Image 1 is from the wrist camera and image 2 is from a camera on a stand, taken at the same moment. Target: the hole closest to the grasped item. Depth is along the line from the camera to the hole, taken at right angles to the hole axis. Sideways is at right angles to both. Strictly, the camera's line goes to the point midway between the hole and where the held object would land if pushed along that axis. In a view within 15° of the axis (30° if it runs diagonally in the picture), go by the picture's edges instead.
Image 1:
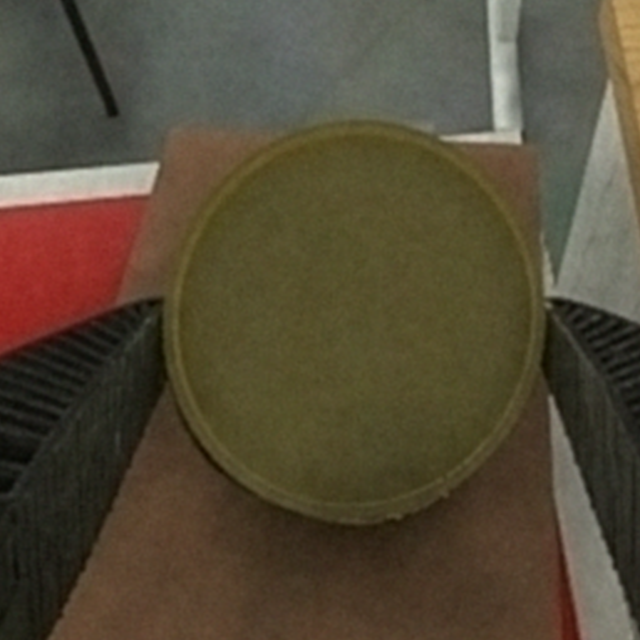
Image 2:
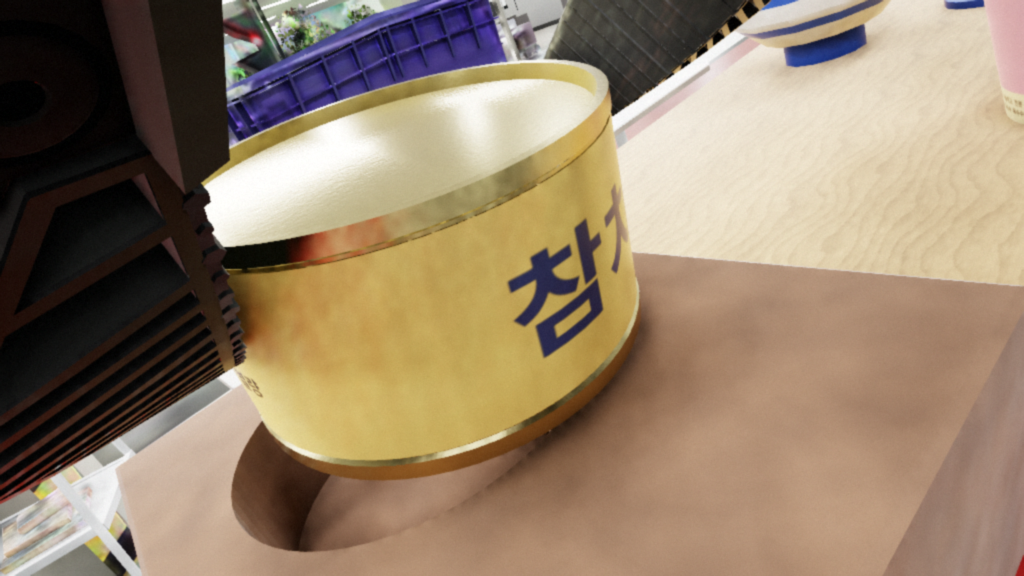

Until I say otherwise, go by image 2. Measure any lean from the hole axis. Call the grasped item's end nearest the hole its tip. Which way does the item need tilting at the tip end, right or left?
Right

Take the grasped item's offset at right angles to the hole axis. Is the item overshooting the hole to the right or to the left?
right

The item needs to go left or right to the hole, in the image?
Left

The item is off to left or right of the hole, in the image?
Right

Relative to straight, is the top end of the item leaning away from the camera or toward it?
It leans 8 degrees toward the camera.
